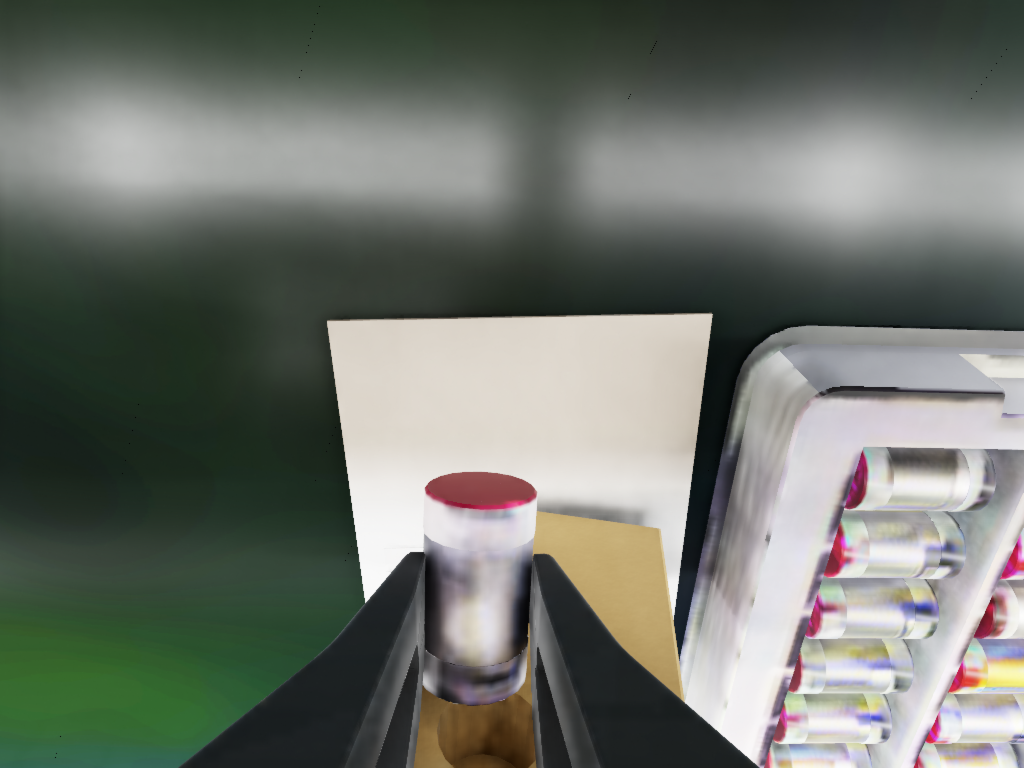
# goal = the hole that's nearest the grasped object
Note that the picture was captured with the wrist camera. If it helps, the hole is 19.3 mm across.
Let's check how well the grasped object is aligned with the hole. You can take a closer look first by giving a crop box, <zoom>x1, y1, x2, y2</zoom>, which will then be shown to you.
<zoom>280, 378, 670, 768</zoom>
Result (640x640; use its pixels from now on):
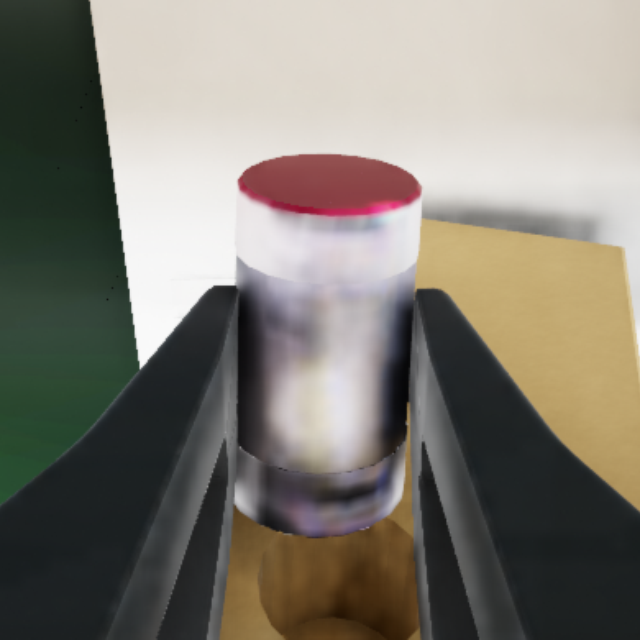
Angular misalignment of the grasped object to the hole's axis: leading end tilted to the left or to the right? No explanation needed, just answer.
right
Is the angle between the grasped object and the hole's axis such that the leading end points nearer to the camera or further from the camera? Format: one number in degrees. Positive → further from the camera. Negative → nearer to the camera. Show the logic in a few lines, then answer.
Leading end at (315, 484)
30 mm back along its center line: (328, 215)
If it were straight, that would be at (334, 258)
The difference has a component of 52.2 px further from the camera
At about 6.27 px/mm, that's 52.2 / 6.27 = 8.3 mm
Its tail end leans asin(8.3 / 30) = 16° that way, so its leading end points nearer to the camera
=> -16
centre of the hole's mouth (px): (344, 578)
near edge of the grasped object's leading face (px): (307, 541)
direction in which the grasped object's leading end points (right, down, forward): [-0.05, 0.99, 0.16]
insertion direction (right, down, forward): [-0.08, 0.90, 0.43]
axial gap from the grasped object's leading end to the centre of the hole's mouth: 14.3 mm
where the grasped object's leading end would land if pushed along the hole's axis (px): (308, 575)
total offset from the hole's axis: 4.1 mm
